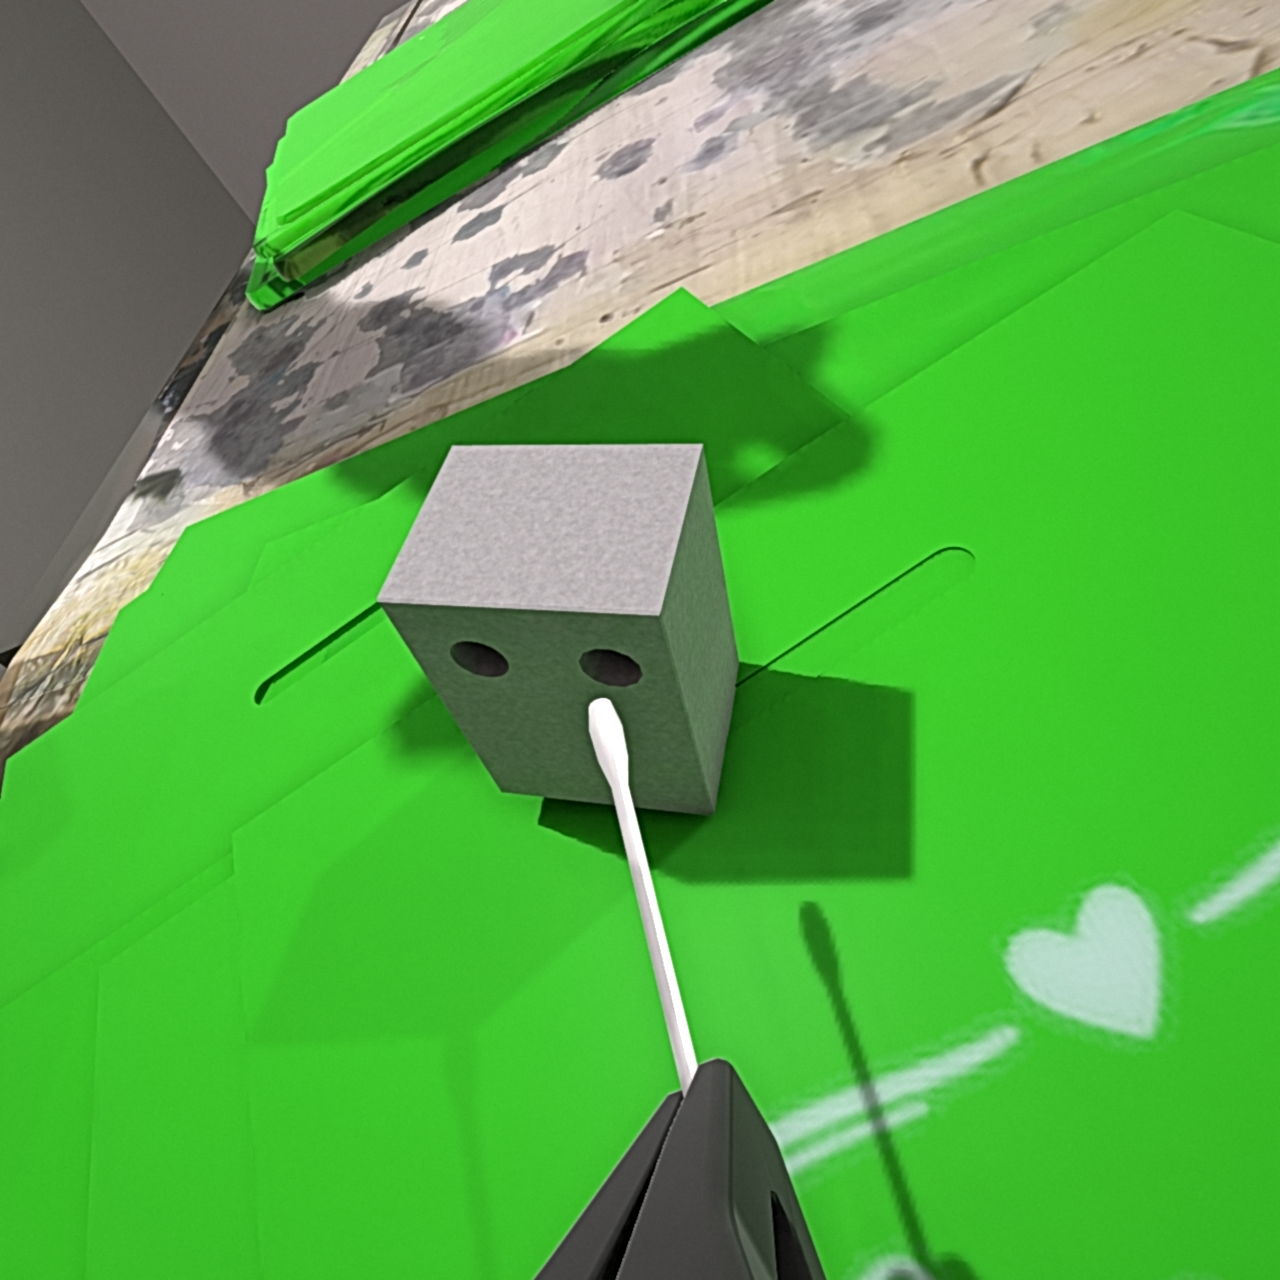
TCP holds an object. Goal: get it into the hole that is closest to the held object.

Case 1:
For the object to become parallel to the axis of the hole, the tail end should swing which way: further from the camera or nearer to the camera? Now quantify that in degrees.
further, 9 degrees

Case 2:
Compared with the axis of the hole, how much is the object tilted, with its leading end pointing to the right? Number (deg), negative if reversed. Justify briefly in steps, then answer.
Leading end at (598, 699)
50 mm back along its center line: (679, 1033)
If it were straight, that would be at (502, 1041)
The difference has a component of 165.9 px to the right
At about 8.32 px/mm, that's 165.9 / 8.32 = 19.9 mm
Its tail end leans asin(19.9 / 50) = 23° that way, so its leading end points to the left
So: -23

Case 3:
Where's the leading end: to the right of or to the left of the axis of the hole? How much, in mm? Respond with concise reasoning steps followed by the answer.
Leading end at (598, 699), hole at (610, 668)
Gap along the axis ≈ 6.2 mm
Pushed straight in, it lands at (608, 666)
Its miss has a component of 3.0 px to the left
Scale that way ≈ 6.34 px/mm
Offset = 3.0 / 6.34 = 0.5 mm
So: left, 0.5 mm

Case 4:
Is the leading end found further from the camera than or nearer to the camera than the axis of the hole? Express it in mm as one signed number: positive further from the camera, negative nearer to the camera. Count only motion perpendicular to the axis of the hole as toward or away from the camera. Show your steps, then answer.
Leading end at (598, 699), hole at (610, 668)
Gap along the axis ≈ 6.2 mm
Pushed straight in, it lands at (608, 666)
Its miss has a component of 0.9 px nearer to the camera
Scale that way ≈ 3.42 px/mm
Offset = 0.9 / 3.42 = 0.3 mm
So: -0.3

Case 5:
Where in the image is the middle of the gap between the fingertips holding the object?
(721, 1115)

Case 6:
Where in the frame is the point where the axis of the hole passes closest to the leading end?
(601, 700)
